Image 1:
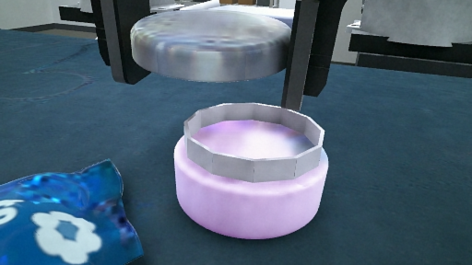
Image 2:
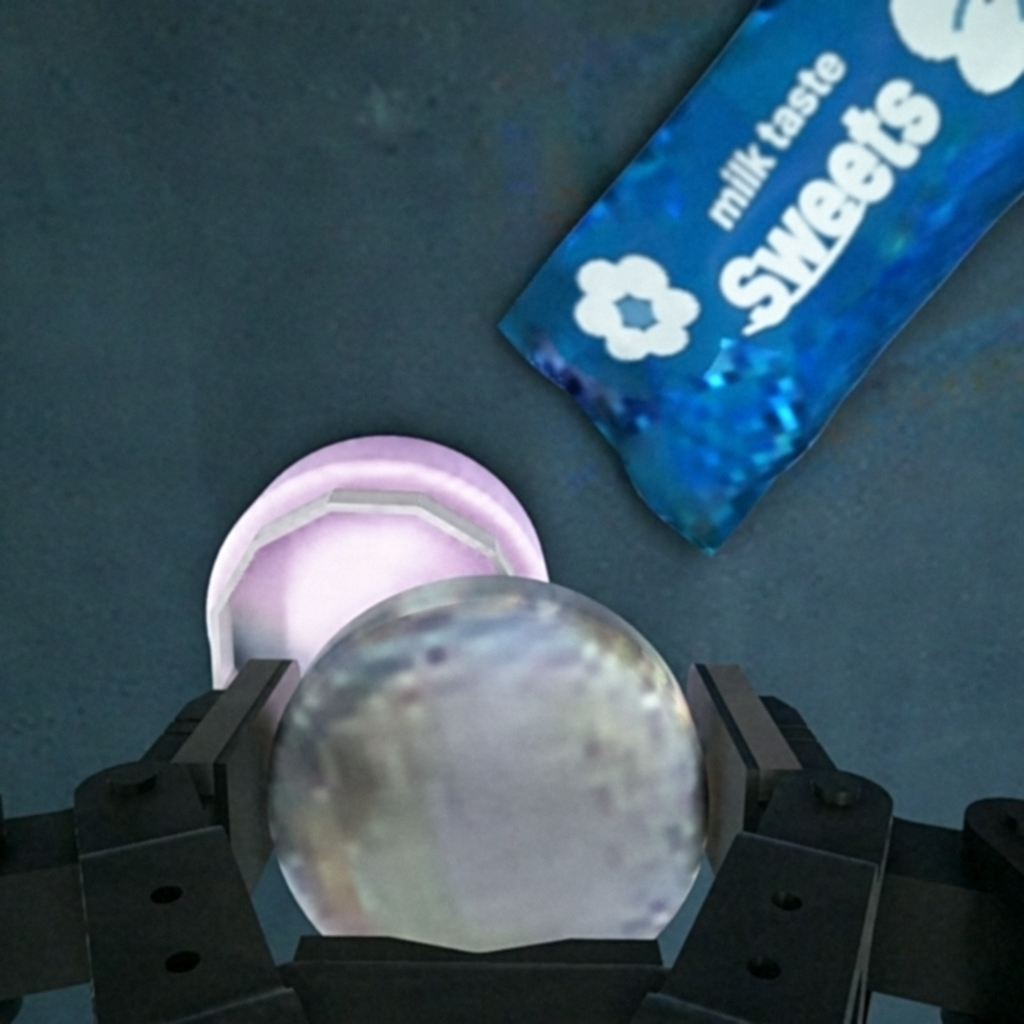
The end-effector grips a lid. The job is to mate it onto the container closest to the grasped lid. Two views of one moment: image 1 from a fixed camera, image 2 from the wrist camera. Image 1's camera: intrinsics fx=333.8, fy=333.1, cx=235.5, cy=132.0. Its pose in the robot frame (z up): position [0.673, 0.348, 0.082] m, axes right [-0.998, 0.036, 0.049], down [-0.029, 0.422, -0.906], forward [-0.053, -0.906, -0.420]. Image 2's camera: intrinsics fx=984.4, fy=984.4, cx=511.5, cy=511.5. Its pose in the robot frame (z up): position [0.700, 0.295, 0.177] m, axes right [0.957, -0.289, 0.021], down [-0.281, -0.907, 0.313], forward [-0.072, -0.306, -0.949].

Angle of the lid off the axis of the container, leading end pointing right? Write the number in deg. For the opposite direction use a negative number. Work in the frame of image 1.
0
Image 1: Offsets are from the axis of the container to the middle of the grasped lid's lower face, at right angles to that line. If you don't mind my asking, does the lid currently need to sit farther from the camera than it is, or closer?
closer
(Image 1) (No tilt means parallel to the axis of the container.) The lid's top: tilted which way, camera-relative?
Toward the camera.
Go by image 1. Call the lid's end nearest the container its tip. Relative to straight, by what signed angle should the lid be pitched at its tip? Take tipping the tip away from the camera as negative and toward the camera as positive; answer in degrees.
+6°
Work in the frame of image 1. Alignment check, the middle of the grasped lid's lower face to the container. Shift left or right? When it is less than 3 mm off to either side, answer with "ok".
right
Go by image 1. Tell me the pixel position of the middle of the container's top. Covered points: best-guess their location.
(254, 126)
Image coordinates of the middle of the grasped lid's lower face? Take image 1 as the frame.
(213, 53)
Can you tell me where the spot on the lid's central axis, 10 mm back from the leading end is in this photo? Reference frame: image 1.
(213, 26)
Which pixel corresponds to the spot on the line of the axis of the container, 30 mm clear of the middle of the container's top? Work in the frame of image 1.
(260, 47)
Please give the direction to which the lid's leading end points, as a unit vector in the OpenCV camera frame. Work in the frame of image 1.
[-0.04, 0.86, 0.51]
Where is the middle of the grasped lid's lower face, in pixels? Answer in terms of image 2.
(489, 776)
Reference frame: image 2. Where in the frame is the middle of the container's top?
(373, 657)
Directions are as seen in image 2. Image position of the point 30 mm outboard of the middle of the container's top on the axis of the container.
(348, 758)
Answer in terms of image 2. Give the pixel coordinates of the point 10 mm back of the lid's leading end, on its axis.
(488, 813)
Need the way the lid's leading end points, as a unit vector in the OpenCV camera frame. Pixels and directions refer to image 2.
[0.00, -0.22, 0.98]
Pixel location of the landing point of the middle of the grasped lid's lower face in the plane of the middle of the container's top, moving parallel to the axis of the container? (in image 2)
(489, 691)
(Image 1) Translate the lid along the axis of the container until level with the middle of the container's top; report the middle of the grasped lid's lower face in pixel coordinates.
(212, 113)
